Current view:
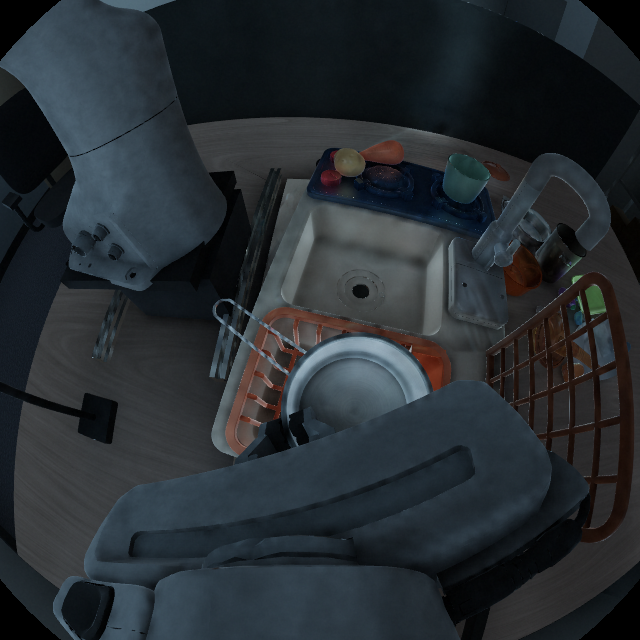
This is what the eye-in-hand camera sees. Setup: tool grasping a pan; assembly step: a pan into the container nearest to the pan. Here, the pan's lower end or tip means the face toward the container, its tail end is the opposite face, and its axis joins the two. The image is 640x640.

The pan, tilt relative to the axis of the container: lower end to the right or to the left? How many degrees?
left, 1.8°

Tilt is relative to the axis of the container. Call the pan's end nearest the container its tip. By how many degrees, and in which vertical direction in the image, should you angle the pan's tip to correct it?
3.3° down

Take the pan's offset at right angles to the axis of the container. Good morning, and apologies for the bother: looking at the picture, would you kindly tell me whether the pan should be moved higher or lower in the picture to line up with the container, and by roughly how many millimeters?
Higher, by 11 mm

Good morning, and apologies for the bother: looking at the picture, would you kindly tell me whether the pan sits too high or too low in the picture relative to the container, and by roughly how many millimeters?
Too low, by 11 mm
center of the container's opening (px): (346, 397)
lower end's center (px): (354, 410)
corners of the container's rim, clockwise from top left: (273, 310), (445, 350), (426, 487), (230, 442)
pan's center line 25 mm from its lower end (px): (361, 408)
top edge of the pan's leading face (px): (353, 352)
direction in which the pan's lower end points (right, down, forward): [-0.04, 0.37, 0.93]

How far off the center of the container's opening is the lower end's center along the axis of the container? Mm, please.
Hard to tell when looking along the axis: roughly 0 to 13 mm. A side view would help.
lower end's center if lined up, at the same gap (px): (347, 396)
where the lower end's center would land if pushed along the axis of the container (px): (353, 412)
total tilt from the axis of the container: 3.7°
